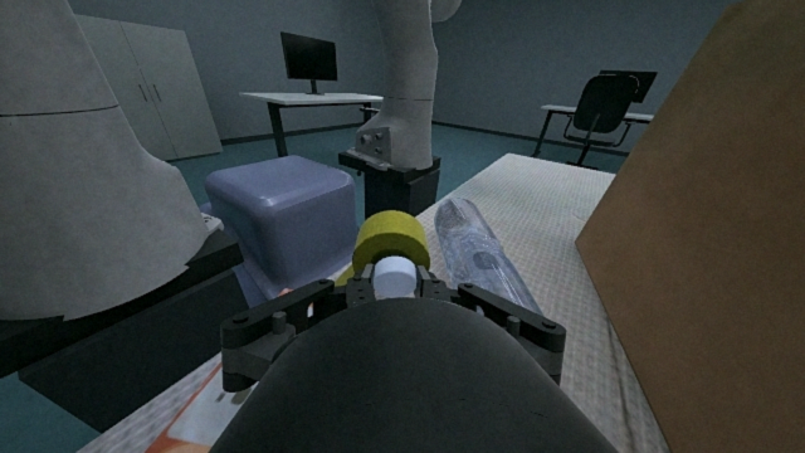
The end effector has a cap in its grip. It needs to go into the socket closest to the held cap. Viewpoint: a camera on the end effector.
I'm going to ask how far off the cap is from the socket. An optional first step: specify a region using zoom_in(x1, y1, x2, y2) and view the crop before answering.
zoom_in(330, 200, 460, 330)
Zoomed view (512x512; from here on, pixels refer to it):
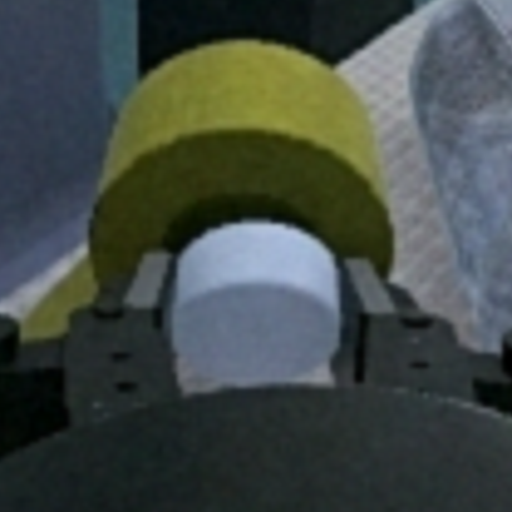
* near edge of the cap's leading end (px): [258, 218]

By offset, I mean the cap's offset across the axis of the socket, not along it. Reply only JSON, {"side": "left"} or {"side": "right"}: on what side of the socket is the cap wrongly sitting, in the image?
{"side": "right"}

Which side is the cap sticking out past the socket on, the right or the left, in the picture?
right
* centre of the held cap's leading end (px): [256, 275]
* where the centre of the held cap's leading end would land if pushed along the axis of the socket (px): [256, 250]
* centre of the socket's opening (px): [241, 256]
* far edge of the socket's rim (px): [240, 316]
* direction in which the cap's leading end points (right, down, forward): [-0.02, -0.63, 0.78]

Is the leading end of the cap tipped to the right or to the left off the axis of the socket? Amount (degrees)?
left, 1 degree

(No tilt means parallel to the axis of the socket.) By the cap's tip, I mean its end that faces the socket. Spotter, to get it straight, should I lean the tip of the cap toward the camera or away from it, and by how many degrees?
Away from the camera, 7°

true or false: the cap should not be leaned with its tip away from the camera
false
